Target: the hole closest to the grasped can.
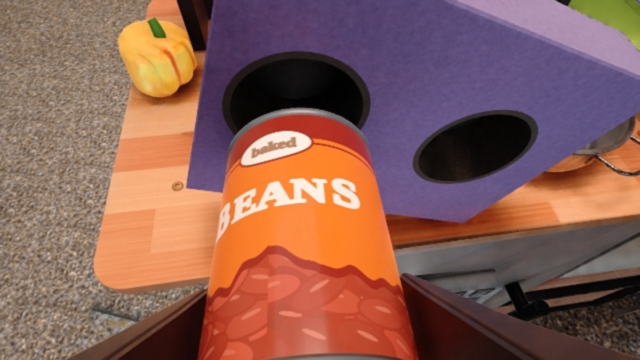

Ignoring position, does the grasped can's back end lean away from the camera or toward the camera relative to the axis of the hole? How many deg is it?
9° toward
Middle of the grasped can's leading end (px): [300, 165]
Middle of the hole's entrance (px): [297, 113]
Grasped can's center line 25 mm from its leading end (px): [303, 231]
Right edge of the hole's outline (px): [362, 110]
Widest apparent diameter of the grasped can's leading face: 143 px
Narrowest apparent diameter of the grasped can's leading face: 102 px
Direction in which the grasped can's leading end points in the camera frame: [-0.07, -0.74, 0.67]

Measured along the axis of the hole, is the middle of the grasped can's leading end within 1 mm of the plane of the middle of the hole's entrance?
No
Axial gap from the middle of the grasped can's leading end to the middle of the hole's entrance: 22.5 mm
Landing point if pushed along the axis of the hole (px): [297, 113]
